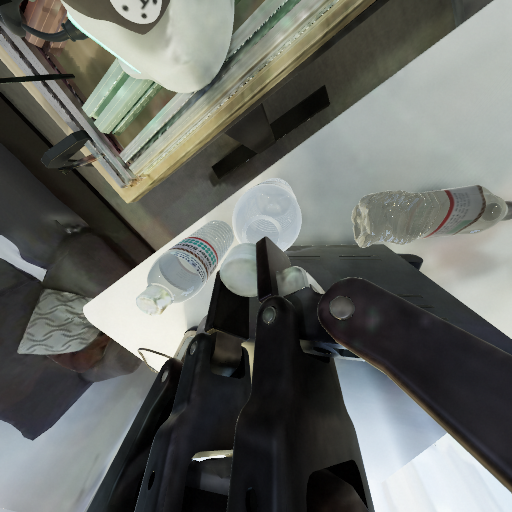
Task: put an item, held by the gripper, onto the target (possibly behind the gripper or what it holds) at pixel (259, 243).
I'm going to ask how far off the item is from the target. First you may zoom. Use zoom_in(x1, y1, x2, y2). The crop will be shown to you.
zoom_in(190, 210, 290, 310)
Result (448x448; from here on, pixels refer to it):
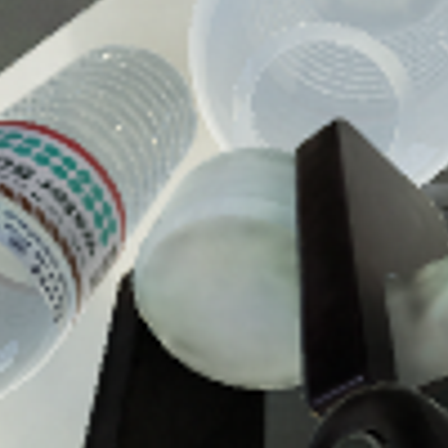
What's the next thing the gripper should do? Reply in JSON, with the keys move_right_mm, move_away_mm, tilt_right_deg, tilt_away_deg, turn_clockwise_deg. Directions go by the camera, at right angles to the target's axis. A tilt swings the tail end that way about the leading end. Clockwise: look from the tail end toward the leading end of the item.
{"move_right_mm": 1.9, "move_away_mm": -6.7, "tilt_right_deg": 0, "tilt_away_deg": 0, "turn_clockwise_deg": 0}
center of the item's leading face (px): (266, 242)
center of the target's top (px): (312, 149)
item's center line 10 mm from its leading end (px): (250, 286)
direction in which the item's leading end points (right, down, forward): [0.15, -0.48, 0.86]
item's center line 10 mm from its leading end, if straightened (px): (250, 286)
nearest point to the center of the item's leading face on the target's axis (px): (294, 204)
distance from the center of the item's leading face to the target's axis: 6.9 mm
